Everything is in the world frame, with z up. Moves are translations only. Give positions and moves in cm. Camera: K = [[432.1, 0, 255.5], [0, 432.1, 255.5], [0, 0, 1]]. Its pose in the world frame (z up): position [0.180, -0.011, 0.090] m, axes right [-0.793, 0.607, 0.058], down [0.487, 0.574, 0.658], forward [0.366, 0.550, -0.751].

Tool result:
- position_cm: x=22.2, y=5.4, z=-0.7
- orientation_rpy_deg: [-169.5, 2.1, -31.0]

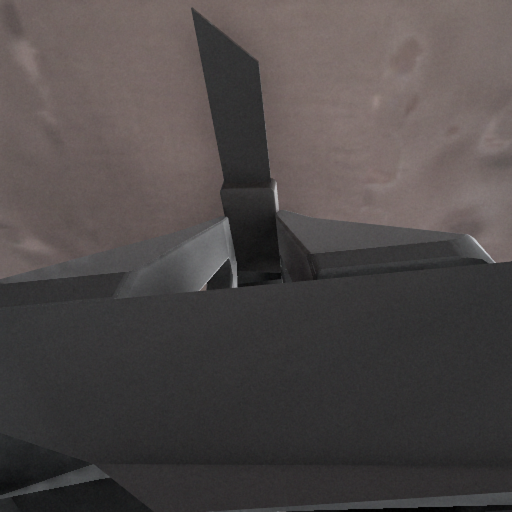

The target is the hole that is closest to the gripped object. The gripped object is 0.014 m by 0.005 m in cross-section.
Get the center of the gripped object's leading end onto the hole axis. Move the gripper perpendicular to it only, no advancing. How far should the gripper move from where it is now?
x=0.0, y=0.0, z=-0.1
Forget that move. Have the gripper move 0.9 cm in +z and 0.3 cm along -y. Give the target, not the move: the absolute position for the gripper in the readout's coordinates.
x=22.2, y=5.1, z=0.2
